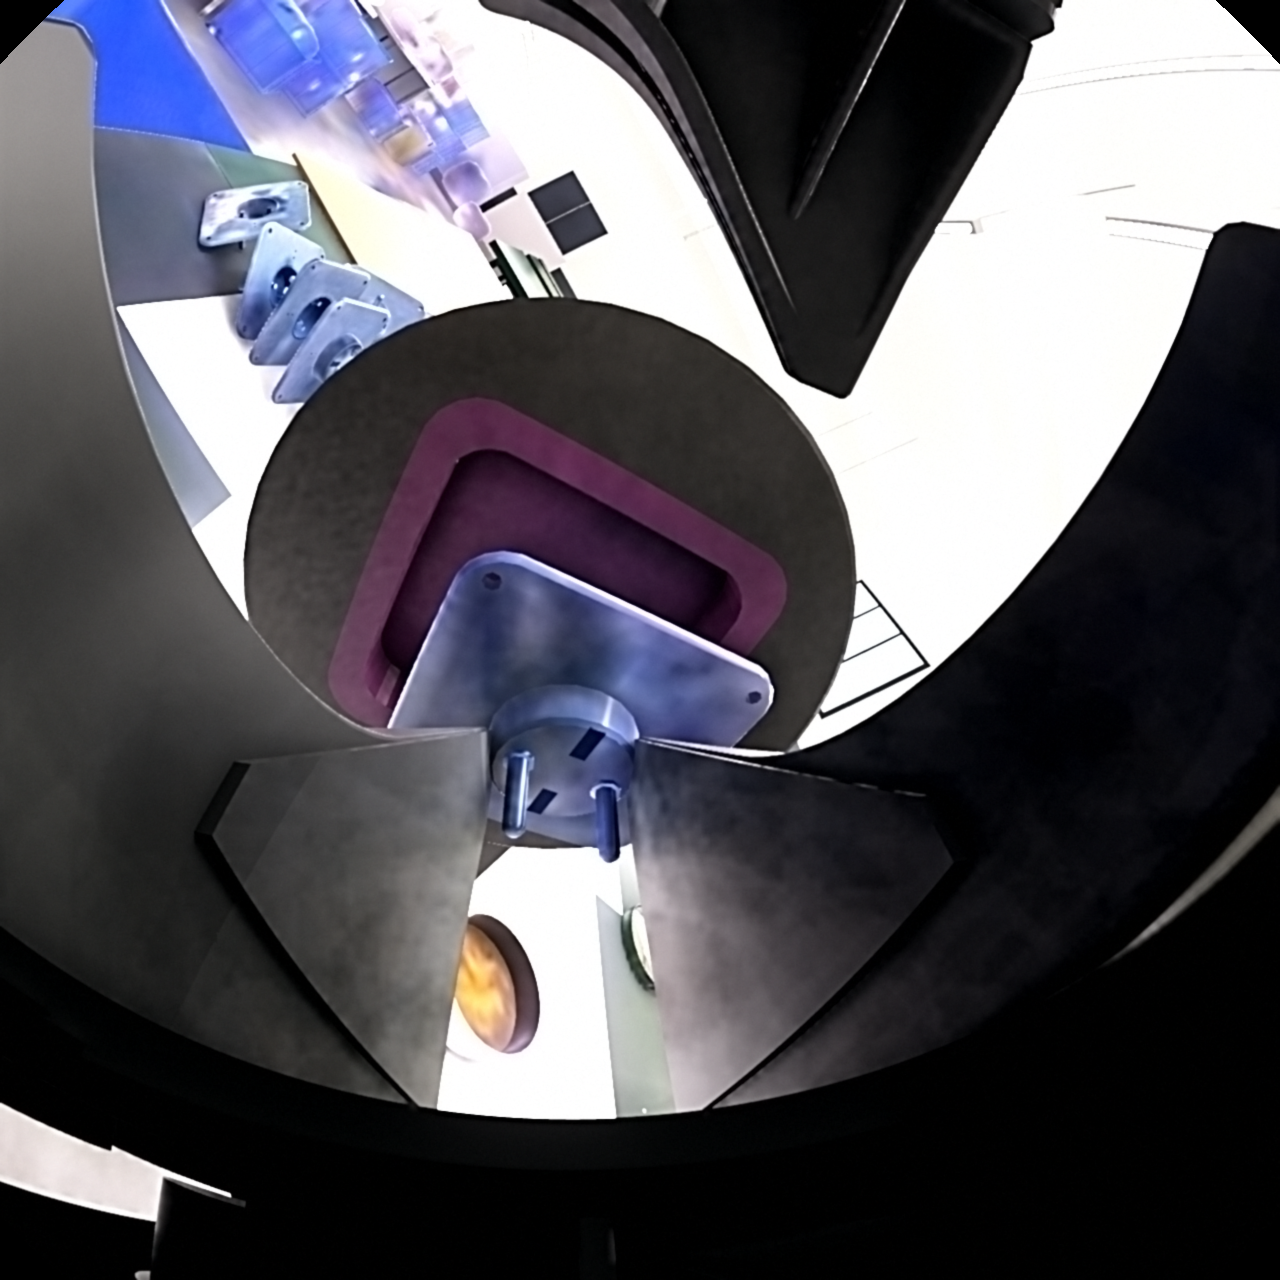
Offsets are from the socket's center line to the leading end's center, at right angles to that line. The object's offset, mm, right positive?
5.5 mm

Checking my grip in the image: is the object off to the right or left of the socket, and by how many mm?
Right, 5.5 mm

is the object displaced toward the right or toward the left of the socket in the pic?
toward the right

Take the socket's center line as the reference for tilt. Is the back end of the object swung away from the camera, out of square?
Yes

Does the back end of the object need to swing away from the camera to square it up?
No

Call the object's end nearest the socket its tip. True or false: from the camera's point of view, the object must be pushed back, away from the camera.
False

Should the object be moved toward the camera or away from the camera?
toward the camera
